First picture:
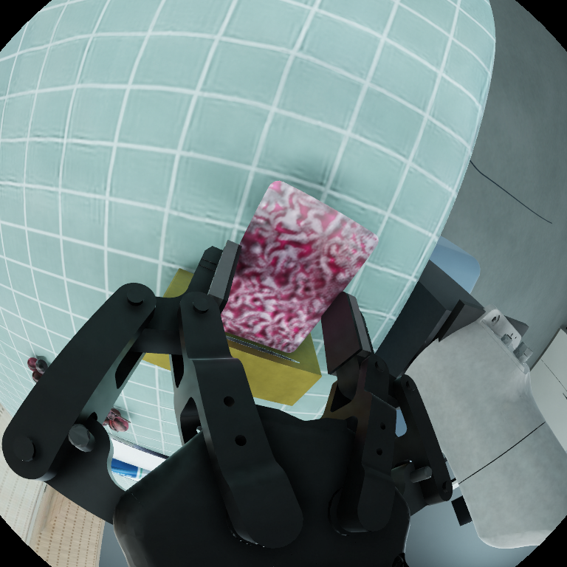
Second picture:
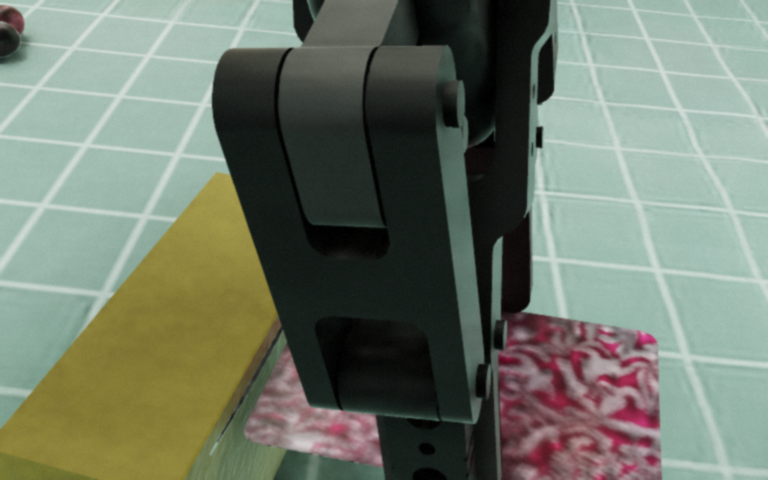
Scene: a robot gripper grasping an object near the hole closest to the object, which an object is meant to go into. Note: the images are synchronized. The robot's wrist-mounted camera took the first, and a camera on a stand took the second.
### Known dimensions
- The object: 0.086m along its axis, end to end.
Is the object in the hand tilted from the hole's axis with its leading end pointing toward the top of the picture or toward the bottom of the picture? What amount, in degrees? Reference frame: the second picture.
Down, 4°

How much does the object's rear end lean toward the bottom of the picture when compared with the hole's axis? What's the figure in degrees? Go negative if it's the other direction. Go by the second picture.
-4

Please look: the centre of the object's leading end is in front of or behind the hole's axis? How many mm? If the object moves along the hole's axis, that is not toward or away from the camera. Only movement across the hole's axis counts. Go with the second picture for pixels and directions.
Behind, 3.3 mm

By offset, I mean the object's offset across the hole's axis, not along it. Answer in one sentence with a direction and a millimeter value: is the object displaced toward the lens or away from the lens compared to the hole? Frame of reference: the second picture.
It is displaced 3.3 mm away from the lens.

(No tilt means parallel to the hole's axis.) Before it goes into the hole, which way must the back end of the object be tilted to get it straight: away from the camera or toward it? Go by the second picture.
The back end must be tilted 2° away from the camera.

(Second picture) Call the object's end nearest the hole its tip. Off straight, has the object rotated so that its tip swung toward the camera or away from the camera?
Away from the camera

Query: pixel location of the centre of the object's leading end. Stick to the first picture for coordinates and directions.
x=249, y=340

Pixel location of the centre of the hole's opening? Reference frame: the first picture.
x=252, y=346

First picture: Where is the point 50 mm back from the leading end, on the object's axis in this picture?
x=291, y=273

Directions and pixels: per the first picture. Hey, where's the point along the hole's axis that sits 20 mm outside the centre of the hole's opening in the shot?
x=267, y=322

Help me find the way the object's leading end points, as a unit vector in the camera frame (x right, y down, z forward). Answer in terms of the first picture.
[-0.47, 0.75, 0.47]

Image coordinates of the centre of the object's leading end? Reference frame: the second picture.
x=281, y=352

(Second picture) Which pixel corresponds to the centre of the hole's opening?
x=268, y=353

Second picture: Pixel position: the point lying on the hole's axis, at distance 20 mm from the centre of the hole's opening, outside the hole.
x=350, y=373

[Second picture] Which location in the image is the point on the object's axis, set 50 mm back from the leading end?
x=493, y=389

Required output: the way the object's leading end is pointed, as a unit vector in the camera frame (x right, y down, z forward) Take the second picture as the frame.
[-0.97, -0.14, 0.18]

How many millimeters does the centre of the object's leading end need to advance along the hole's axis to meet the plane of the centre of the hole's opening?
2.2 mm

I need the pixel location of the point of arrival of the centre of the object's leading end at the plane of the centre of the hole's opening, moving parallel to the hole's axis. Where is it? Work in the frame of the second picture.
x=272, y=350

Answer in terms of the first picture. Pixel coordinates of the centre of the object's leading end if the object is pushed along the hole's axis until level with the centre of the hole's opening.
x=247, y=342
